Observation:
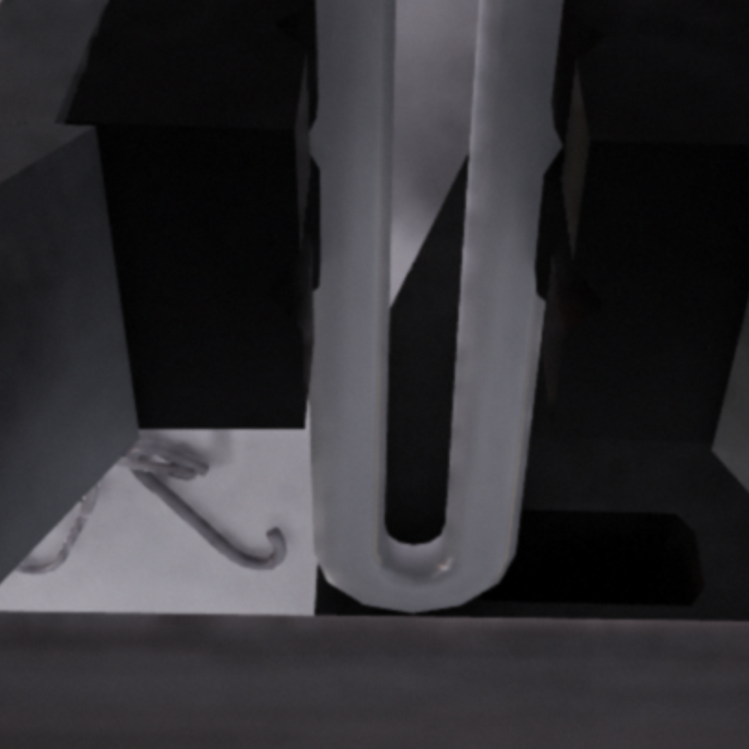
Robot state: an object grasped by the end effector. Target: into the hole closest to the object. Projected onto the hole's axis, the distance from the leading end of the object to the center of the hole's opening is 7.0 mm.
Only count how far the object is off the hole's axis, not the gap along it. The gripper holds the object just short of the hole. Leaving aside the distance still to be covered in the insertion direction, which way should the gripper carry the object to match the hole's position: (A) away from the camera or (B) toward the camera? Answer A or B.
A
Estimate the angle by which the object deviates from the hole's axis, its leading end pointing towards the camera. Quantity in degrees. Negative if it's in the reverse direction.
+2
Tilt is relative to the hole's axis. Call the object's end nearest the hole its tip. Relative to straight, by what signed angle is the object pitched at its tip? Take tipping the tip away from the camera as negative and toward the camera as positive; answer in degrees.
+2°
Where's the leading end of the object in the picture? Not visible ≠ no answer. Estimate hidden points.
(412, 600)
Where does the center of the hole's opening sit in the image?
(582, 555)
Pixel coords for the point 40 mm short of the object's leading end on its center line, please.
(432, 146)
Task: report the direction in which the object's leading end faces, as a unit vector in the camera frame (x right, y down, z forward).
[-0.05, 0.76, 0.65]
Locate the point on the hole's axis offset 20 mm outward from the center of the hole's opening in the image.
(620, 389)
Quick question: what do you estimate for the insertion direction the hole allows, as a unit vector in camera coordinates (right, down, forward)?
[-0.08, 0.73, 0.68]
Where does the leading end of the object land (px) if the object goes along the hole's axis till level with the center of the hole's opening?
(407, 653)
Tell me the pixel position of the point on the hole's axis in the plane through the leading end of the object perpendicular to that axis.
(594, 502)
